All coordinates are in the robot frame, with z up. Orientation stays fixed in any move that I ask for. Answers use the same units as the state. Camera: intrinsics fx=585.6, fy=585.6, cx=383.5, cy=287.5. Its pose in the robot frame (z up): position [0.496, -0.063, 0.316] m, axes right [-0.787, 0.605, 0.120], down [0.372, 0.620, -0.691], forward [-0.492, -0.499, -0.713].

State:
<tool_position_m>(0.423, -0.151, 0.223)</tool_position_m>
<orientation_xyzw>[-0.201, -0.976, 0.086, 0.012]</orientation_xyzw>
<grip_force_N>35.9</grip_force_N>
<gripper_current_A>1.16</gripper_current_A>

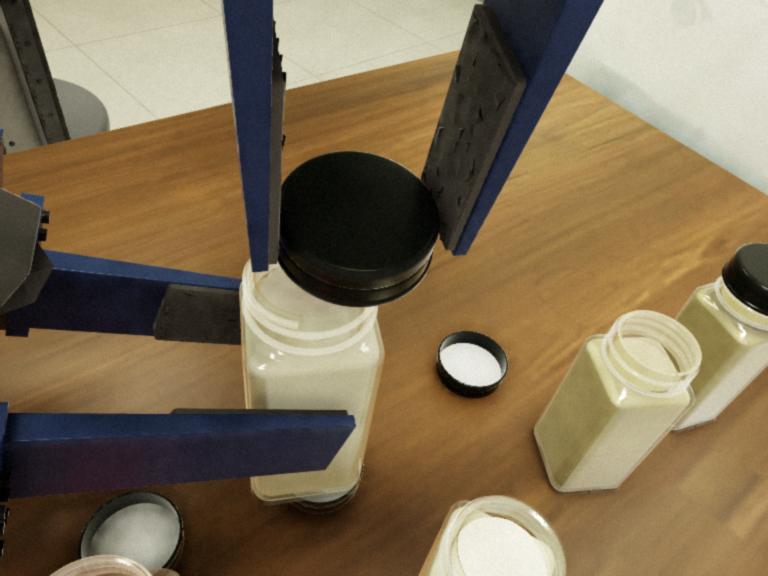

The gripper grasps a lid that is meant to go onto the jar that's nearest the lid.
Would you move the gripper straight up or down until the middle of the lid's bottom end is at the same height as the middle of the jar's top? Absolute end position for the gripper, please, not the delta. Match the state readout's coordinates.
(0.423, -0.151, 0.210)

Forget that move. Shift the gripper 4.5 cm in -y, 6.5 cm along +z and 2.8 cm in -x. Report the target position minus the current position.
(-0.028, -0.045, 0.065)
